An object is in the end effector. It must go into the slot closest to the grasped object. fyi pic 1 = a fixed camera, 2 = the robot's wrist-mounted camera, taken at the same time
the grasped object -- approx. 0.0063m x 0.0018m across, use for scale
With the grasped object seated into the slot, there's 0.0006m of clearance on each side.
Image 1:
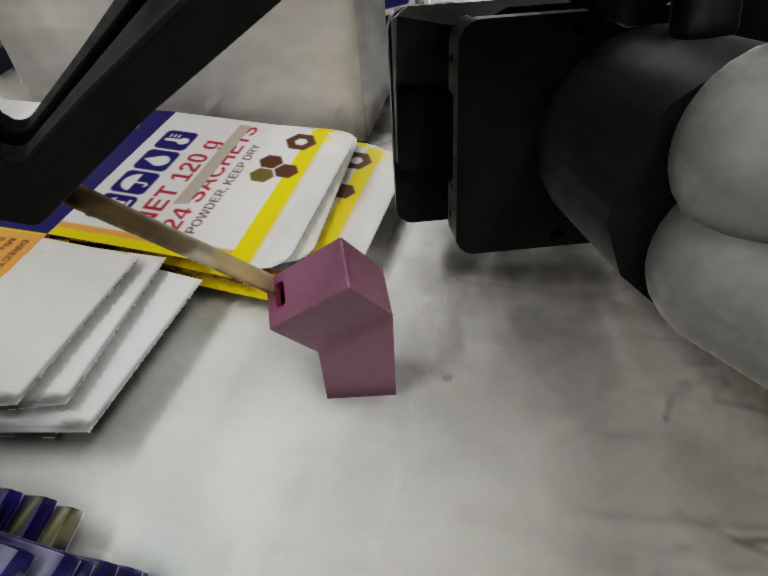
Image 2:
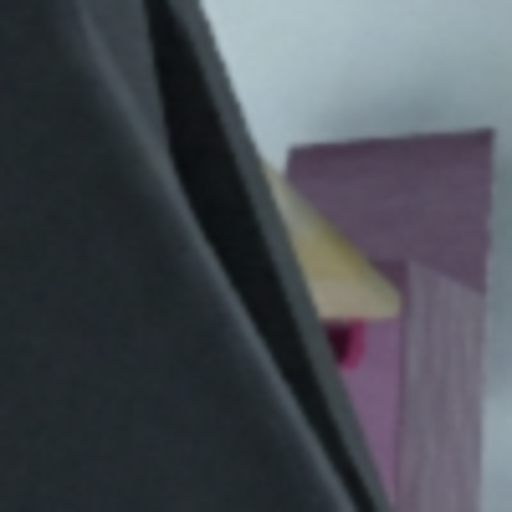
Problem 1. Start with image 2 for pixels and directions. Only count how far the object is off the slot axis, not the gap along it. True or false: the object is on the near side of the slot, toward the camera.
True
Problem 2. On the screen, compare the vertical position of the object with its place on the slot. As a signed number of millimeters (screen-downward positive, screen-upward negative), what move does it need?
+2.9 mm
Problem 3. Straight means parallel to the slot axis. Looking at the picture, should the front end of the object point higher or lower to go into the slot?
higher
